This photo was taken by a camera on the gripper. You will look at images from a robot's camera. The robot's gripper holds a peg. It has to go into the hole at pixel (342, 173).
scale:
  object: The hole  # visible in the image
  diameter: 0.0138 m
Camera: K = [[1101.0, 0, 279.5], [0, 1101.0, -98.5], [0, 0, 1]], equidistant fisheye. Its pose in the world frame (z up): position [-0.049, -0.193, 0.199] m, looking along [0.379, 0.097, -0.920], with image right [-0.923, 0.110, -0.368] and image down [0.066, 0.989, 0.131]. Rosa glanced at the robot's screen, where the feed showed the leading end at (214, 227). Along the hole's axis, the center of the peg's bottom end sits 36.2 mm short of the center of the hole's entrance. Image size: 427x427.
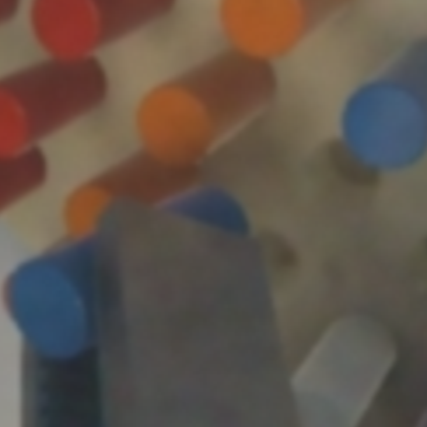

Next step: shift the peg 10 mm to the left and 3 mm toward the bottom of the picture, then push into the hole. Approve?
Not yet. That move goes the wrong way. Swing the peg's rear end 9° to the right and 4° toward the bottom of the picture, pivoting on its leading end. Move the peg 10 mm to the right and 3 mm toward the bottom of the picture. Then guide it straight in.

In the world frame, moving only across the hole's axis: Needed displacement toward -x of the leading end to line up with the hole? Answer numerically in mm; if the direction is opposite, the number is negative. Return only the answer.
9

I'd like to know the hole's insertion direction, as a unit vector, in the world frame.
[0.00, 0.00, -1.00]

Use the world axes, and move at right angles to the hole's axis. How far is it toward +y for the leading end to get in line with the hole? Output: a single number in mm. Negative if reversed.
4

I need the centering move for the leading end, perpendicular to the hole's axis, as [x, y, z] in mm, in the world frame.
[-9.2, 4.1, 0.0]

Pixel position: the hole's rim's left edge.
(307, 169)

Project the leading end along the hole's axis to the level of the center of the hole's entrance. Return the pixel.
(294, 152)

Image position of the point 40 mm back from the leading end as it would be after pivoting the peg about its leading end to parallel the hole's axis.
(86, 341)

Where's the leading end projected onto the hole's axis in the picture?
(270, 253)
